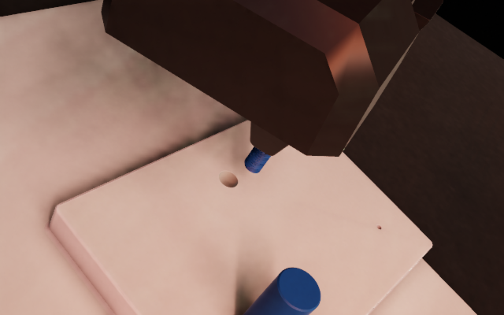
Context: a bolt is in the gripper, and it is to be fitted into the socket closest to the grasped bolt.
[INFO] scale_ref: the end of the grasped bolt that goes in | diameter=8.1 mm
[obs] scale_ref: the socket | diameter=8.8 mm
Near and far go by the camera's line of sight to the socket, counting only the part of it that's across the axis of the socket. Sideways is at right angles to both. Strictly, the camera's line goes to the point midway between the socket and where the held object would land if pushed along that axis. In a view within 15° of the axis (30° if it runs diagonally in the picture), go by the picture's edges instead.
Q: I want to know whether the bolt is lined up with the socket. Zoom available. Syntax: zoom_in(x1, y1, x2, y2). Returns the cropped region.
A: zoom_in(190, 120, 290, 220)
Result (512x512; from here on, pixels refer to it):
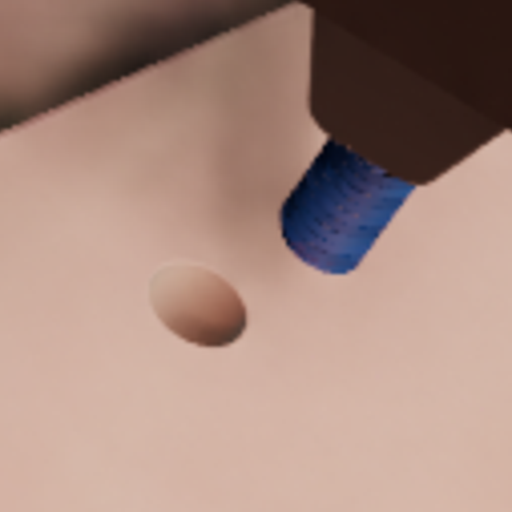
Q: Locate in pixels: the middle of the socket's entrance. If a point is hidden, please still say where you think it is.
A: (198, 303)
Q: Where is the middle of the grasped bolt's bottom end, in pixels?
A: (320, 235)
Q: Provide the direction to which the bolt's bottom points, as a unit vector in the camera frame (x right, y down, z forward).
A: [-0.43, 0.61, 0.67]
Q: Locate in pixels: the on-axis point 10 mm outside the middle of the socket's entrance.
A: (244, 231)
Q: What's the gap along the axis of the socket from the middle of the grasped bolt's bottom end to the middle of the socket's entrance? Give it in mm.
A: 15 mm
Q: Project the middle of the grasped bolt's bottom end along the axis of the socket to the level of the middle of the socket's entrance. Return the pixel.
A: (249, 340)
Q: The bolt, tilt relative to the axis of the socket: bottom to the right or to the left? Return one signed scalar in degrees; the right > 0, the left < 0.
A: -1
